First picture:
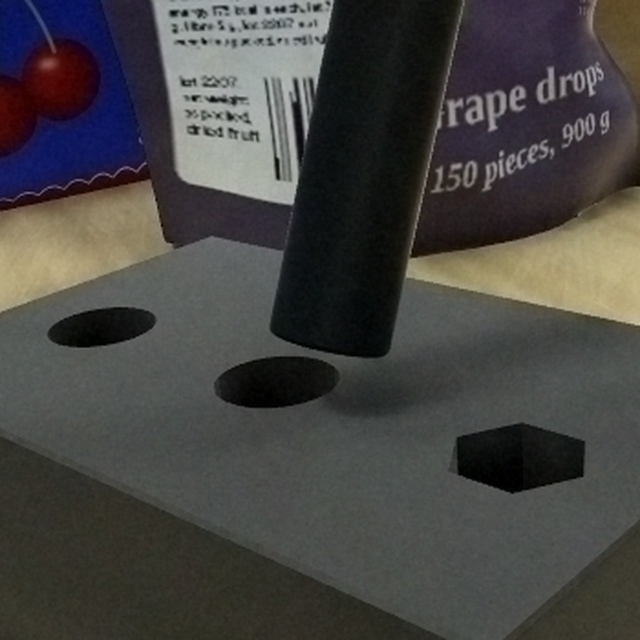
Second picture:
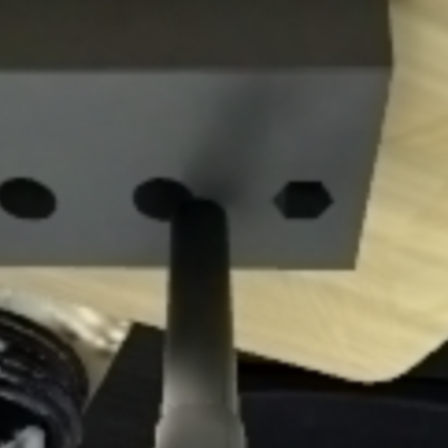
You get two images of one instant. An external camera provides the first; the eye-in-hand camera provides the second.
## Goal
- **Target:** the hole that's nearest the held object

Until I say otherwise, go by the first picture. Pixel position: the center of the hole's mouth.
(276, 380)
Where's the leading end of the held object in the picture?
(328, 343)
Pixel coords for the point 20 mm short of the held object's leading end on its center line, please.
(361, 181)
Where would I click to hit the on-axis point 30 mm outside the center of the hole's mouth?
(254, 153)
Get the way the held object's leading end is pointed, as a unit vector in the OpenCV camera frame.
[-0.20, 0.97, 0.13]
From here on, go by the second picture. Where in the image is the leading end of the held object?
(199, 222)
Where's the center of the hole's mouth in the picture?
(163, 200)
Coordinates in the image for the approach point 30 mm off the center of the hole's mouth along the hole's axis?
(155, 292)
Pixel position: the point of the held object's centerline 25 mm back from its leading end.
(199, 275)
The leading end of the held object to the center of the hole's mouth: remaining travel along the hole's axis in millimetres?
7.4 mm
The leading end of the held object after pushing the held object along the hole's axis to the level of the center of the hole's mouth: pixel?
(200, 200)
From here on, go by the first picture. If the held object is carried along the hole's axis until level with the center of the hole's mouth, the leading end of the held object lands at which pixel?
(332, 399)
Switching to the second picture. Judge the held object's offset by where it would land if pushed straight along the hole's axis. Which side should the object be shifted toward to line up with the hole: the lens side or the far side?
the far side
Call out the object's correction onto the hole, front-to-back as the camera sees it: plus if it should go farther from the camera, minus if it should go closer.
+0.9 mm
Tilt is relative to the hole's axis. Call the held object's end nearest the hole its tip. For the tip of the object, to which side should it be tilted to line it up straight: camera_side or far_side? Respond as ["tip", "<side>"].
["tip", "camera_side"]
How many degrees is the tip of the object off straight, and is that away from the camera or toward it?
20°, away from the camera
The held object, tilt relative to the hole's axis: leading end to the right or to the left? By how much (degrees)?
1 degree left
